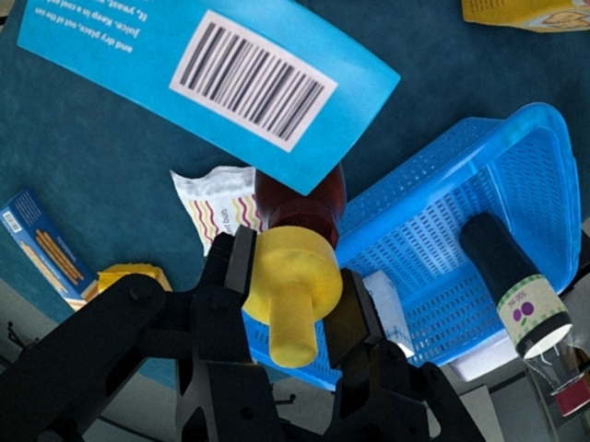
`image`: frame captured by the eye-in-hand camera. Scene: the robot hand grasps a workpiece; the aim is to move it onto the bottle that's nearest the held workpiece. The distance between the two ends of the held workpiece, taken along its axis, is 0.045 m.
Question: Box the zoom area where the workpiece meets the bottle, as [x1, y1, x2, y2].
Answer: [120, 140, 410, 430]
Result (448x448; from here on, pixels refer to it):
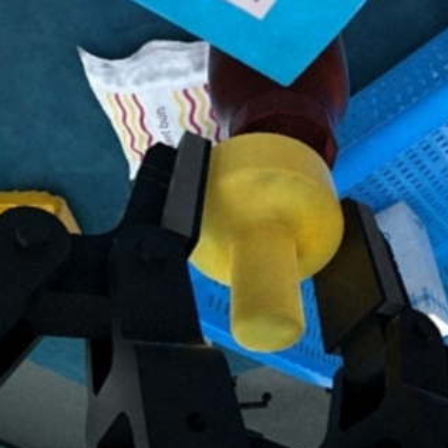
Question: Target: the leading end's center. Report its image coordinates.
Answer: (259, 196)
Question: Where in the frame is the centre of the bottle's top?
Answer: (283, 154)
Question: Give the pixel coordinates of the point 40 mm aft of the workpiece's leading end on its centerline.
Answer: (267, 317)
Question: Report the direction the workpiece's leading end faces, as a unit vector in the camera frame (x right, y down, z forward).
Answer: [-0.06, -0.49, 0.87]
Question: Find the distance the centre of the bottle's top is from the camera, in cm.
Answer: 14.2 cm
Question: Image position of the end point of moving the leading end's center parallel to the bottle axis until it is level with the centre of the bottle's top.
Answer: (259, 146)
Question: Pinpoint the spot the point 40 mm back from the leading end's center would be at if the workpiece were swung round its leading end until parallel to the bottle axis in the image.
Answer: (258, 329)
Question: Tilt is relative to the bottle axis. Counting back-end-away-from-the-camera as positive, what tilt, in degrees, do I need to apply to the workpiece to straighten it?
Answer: 6.4 degrees
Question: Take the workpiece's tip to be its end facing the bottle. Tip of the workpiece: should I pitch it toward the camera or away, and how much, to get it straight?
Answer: Toward, 6.4°
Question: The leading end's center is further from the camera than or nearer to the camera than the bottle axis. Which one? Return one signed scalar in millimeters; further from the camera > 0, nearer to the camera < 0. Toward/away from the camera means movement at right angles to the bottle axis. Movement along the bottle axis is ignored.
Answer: -3.6
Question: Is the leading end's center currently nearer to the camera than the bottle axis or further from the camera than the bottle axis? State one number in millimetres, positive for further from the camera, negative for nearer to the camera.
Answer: -3.6
